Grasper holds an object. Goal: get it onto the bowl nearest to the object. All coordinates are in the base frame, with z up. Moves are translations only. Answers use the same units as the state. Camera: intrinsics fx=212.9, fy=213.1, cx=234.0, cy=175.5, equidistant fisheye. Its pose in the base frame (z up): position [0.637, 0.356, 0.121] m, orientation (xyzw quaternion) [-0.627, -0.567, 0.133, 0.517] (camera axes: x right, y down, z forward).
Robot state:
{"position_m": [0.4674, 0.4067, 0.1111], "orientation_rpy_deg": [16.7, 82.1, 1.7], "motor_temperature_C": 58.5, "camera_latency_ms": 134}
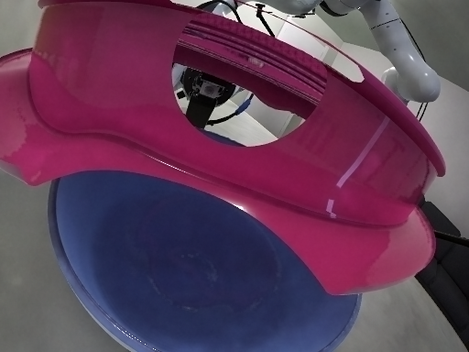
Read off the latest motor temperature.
58.5 C

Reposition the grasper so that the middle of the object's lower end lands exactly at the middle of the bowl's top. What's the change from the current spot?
[0.0195, 0.0102, -0.0318]
